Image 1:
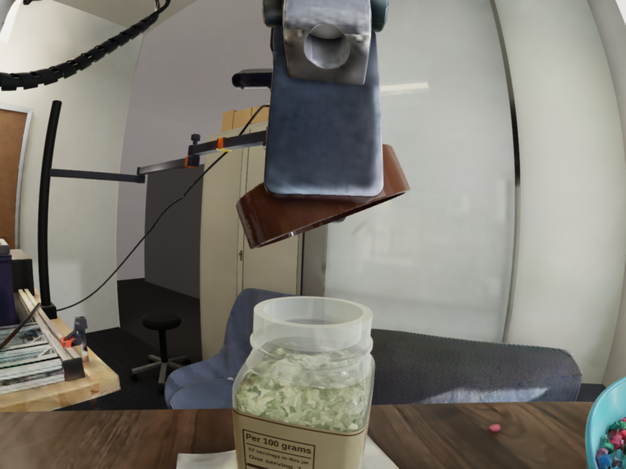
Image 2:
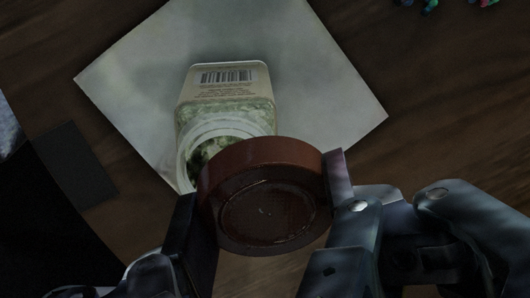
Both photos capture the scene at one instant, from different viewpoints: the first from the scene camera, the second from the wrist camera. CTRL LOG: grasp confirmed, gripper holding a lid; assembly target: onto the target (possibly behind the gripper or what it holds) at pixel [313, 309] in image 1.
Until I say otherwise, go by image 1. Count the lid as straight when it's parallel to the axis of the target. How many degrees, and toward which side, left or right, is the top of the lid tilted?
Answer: 23 degrees, left
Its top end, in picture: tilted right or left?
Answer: left
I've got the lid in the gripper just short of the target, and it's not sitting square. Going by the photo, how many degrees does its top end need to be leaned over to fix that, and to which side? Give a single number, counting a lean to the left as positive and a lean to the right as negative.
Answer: -23°
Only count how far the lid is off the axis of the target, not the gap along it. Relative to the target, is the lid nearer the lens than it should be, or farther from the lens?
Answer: Nearer
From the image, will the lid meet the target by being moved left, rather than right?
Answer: Yes
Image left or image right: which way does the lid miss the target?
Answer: Image right
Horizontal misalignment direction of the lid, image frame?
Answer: right
